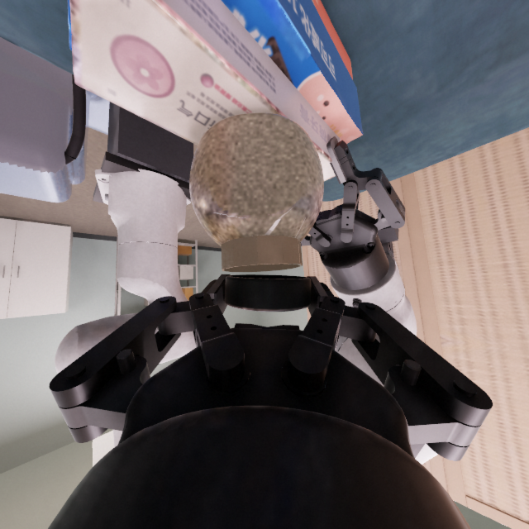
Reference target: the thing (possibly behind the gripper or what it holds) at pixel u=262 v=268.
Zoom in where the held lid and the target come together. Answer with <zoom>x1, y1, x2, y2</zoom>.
<zoom>190, 220, 330, 360</zoom>
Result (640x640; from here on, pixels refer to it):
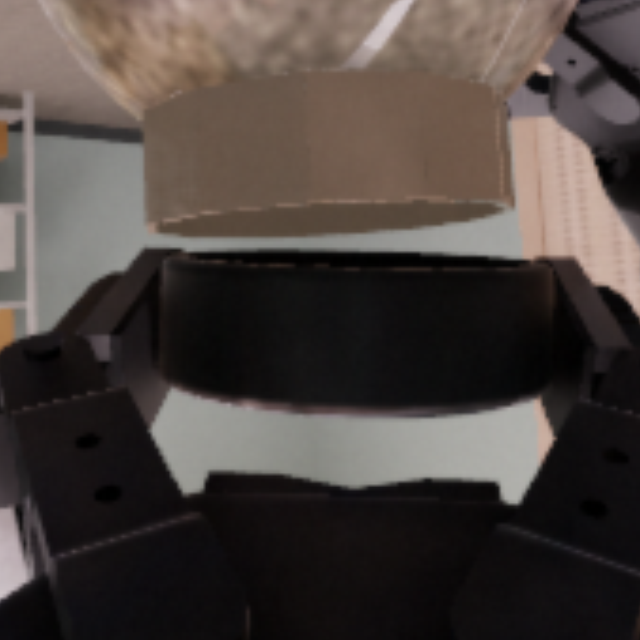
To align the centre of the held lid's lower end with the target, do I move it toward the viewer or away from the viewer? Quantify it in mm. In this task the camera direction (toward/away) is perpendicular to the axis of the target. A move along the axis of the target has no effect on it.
Unclear from this view: probably between 25.0 mm toward and 2.0 mm away. I'd look again from closer, or from another side.
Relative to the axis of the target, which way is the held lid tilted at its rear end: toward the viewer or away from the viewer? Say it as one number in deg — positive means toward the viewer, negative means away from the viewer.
-5.5
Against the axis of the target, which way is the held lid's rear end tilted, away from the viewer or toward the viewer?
away
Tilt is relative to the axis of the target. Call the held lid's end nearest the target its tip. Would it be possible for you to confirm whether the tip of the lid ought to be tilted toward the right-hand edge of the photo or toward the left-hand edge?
It ought to be tilted toward the left-hand edge.
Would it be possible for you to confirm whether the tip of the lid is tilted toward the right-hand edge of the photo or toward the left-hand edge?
It is tilted toward the right-hand edge.
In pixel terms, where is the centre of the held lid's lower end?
(357,257)
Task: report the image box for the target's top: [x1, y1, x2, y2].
[146, 199, 514, 239]
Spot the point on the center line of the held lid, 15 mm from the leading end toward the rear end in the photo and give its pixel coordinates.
(355,344)
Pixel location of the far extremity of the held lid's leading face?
(355,250)
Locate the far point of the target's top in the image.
(333,236)
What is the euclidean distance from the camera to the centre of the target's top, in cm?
13.5 cm
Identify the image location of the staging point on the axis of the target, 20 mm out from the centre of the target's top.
(337,348)
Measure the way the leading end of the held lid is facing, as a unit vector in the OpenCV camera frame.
[0.02, -1.00, 0.02]
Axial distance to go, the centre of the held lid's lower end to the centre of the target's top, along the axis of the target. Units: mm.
5.3 mm
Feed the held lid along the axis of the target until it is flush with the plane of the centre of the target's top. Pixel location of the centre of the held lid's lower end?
(355,226)
